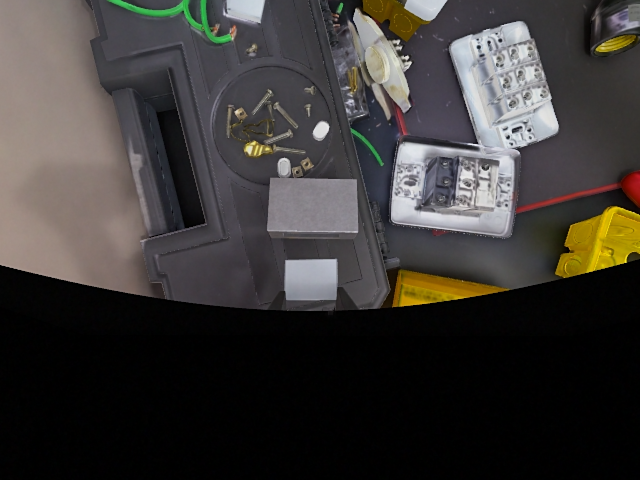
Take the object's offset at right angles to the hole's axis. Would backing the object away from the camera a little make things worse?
No
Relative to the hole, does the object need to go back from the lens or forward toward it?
Back from the lens, 4.5 mm.
